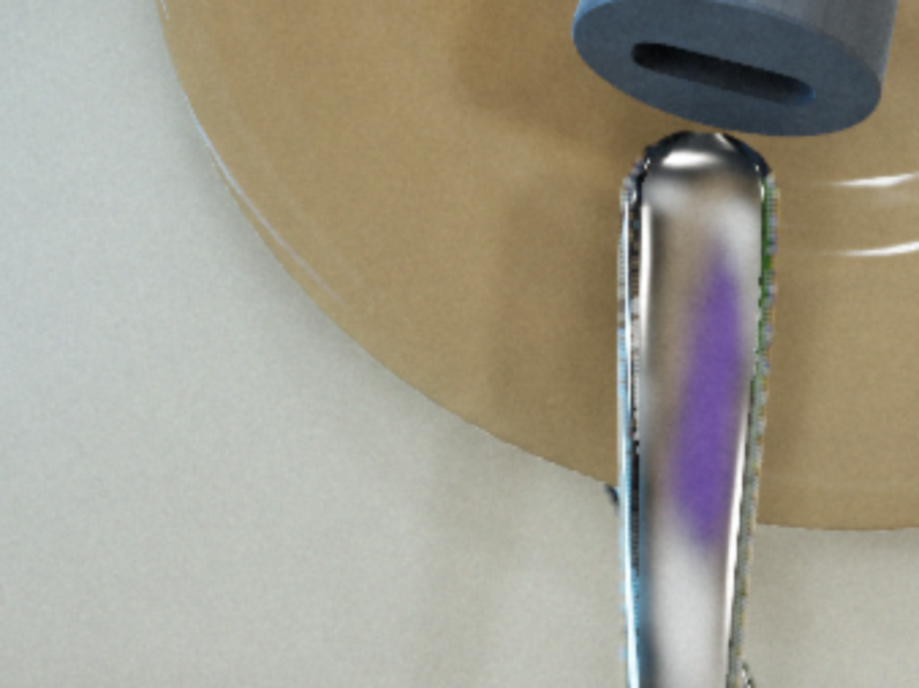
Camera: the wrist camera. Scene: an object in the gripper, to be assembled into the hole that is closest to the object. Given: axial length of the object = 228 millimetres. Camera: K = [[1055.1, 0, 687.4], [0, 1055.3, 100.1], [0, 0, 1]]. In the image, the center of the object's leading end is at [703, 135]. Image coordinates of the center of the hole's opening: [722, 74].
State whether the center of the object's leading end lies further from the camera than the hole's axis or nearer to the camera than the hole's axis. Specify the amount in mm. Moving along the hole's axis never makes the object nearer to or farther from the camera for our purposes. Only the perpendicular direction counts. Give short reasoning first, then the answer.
Leading end at [703, 135], hole at [722, 74]
Gap along the axis ≈ 6.0 mm
Pushed straight in, it lands at [714, 91]
Its miss has a component of 18.9 px further from the camera
Scale that way ≈ 3.15 px/mm
Offset = 18.9 / 3.15 = 6.0 mm
Final answer: 6.0 mm further
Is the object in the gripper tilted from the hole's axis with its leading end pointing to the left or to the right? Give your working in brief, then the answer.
Leading end at [703, 135]
50 mm back along its center line: [685, 581]
If it were straight, that would be at [596, 570]
The difference has a component of 90.3 px to the right
At about 9.41 px/mm, that's 90.3 / 9.41 = 9.6 mm
Its tail end leans asin(9.6 / 50) = 11° that way, so its leading end points to the left
Final answer: Left
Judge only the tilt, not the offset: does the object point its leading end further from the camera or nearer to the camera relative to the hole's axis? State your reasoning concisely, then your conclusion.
If it were straight, the object would be seen about 70° from end-on
It's seen about 74° from end-on
Its tail end leans 74 - 70 = 4° further from the camera, so its leading end points nearer to the camera
Final answer: Nearer
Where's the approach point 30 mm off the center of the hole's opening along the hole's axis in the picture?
[662, 320]
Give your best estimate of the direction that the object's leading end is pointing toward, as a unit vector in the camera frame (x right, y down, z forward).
[0.04, -0.95, 0.31]
